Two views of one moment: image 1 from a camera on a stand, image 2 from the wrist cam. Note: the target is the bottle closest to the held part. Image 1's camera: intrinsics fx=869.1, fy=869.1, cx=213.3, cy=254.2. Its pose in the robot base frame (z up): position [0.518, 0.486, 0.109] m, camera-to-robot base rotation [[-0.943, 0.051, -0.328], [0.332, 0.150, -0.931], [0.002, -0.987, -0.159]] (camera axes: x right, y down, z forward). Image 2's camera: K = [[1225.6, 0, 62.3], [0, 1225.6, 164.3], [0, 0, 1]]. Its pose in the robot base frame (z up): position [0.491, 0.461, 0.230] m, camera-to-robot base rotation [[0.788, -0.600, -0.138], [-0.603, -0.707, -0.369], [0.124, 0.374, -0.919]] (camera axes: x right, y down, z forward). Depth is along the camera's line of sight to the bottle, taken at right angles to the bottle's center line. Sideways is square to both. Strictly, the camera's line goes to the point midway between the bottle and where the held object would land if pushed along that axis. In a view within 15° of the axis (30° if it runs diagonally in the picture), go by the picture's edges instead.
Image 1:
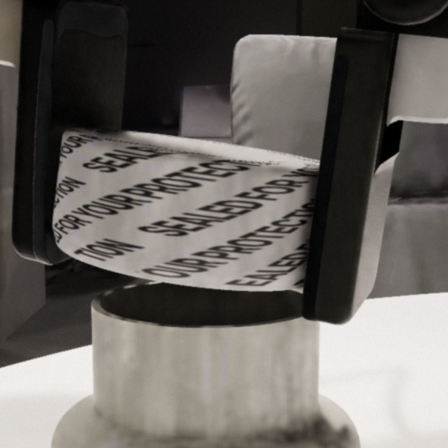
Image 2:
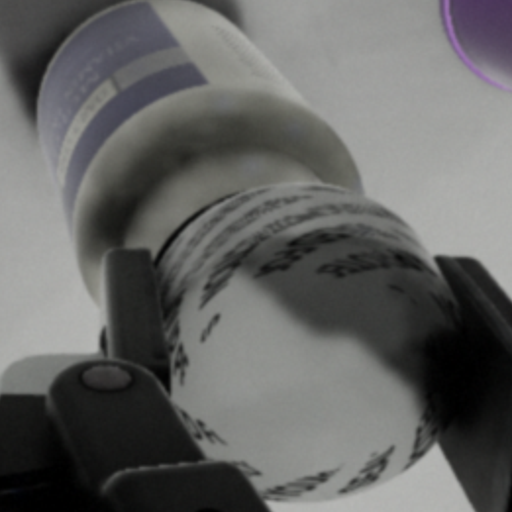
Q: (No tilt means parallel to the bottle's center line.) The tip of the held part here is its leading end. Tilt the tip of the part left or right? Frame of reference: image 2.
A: Left
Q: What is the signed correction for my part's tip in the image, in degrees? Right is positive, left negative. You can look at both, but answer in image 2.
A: -7°
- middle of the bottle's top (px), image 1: (206, 300)
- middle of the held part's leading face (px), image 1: (188, 257)
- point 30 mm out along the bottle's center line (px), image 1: (206, 93)
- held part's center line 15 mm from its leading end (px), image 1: (202, 155)
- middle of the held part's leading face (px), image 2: (289, 310)
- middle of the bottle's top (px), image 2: (259, 297)
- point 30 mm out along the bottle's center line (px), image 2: (329, 417)
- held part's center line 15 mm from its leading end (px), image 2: (308, 371)
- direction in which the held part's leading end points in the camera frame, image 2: [0.01, -0.40, 0.92]
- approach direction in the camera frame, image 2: [-0.12, -0.37, 0.92]
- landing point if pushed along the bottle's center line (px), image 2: (276, 288)
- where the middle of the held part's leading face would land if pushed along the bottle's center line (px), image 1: (188, 301)
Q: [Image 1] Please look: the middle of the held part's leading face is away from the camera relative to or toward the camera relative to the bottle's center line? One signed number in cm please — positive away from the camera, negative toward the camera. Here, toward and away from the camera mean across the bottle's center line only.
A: -0.05
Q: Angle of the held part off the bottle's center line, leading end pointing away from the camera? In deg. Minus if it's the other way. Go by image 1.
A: 1
